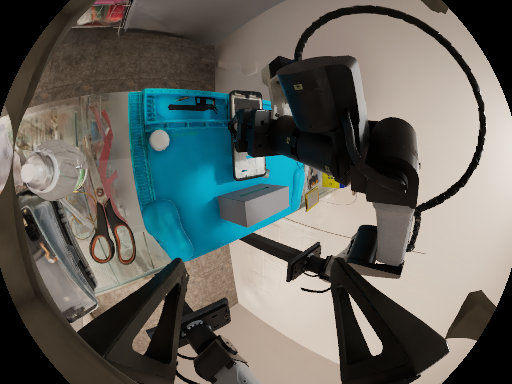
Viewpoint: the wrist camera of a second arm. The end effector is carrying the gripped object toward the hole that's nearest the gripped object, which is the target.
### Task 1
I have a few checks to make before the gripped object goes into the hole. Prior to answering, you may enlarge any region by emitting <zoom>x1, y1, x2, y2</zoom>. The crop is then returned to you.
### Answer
<zoom>170, 50, 360, 240</zoom>
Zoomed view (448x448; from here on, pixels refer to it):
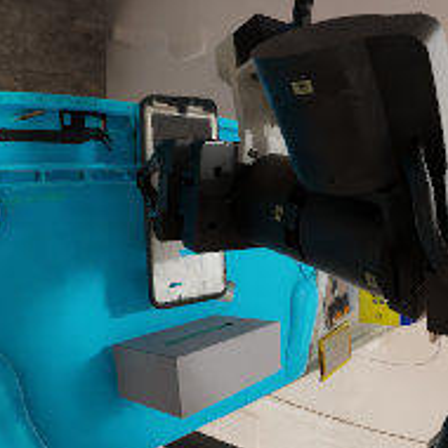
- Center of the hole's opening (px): x=201, y=332
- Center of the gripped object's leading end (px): x=190, y=303
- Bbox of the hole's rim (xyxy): [165, 323, 233, 344]
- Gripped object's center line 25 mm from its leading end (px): x=188, y=272
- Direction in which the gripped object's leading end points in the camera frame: [0.07, 0.97, 0.25]
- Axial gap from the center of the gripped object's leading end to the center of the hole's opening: 25.3 mm
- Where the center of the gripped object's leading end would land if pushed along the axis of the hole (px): x=193, y=334
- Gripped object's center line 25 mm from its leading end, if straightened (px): x=188, y=272
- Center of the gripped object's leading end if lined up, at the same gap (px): x=199, y=302
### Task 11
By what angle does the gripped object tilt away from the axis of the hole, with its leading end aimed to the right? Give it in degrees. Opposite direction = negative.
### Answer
0
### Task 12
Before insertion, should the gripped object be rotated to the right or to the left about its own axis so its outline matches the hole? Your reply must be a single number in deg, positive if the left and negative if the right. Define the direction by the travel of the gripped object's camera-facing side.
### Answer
-10
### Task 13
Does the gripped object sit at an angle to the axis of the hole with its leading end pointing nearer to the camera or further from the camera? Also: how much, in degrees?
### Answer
1° further
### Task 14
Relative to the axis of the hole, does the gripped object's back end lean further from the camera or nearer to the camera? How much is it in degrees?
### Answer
1° nearer
